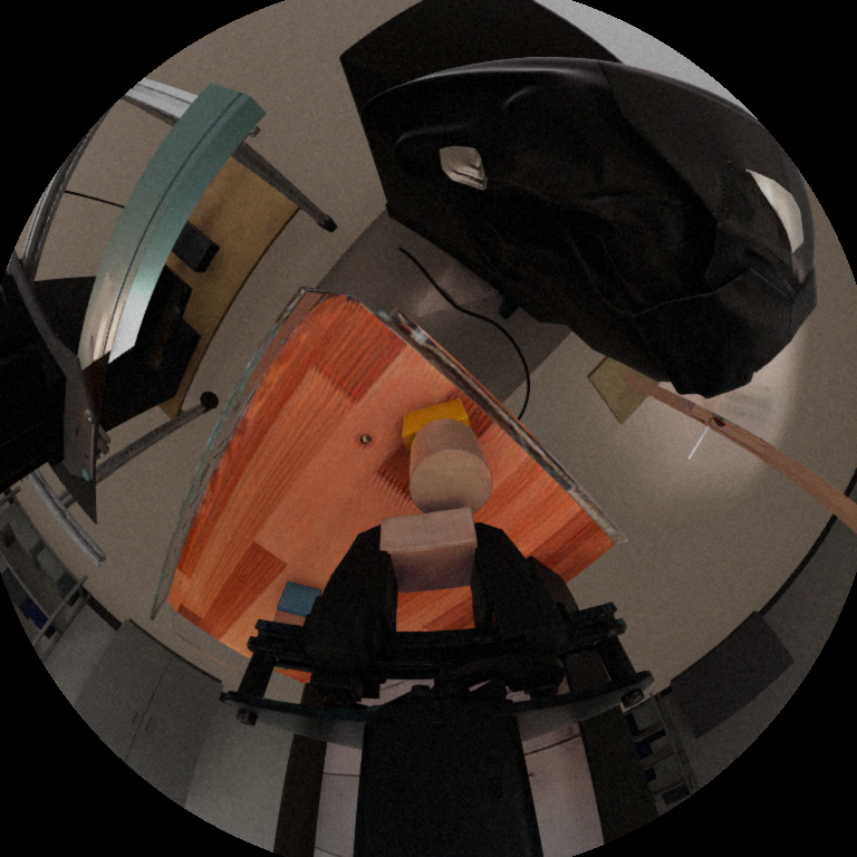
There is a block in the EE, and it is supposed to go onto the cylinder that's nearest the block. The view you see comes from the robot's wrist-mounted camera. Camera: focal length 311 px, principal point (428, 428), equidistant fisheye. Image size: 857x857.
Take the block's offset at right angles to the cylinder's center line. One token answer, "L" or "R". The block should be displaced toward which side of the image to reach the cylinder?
R
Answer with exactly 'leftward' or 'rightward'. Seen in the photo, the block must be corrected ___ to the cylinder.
rightward
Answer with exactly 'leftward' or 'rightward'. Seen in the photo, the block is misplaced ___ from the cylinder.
leftward
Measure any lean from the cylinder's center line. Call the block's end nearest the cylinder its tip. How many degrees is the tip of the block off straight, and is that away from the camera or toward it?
12°, toward the camera
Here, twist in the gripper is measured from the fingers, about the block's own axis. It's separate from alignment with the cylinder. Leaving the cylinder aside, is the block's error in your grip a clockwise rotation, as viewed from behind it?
No
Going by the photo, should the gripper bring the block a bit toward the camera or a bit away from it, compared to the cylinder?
A bit toward the camera, 17.6 mm.
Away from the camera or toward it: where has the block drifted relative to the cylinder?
Away from it
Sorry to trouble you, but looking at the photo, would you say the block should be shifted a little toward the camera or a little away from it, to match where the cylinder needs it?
toward
